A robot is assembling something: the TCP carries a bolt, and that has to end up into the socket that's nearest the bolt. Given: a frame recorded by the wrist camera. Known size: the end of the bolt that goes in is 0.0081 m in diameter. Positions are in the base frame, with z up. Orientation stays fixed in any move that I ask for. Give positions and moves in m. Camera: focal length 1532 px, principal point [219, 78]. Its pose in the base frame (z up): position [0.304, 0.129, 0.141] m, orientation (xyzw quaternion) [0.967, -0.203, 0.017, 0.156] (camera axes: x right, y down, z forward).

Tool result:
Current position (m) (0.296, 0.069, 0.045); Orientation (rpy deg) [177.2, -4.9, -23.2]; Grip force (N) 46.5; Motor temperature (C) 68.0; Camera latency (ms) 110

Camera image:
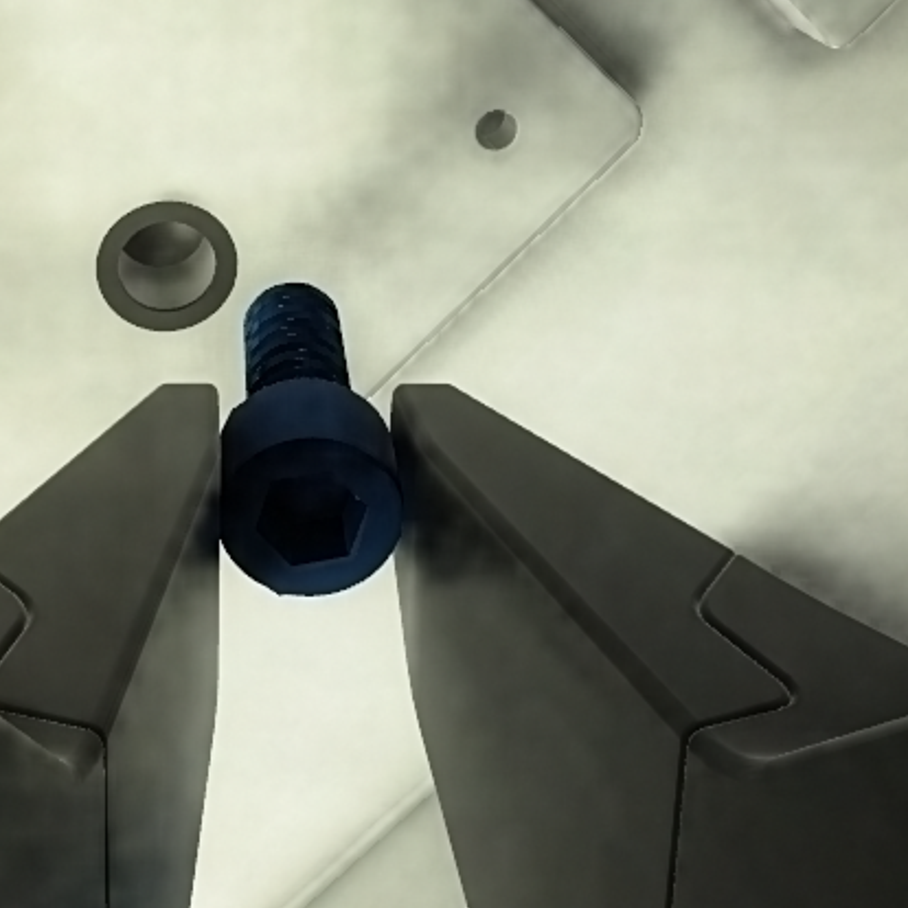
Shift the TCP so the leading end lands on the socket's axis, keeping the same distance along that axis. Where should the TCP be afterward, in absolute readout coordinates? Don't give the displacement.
(0.287, 0.074, 0.045)
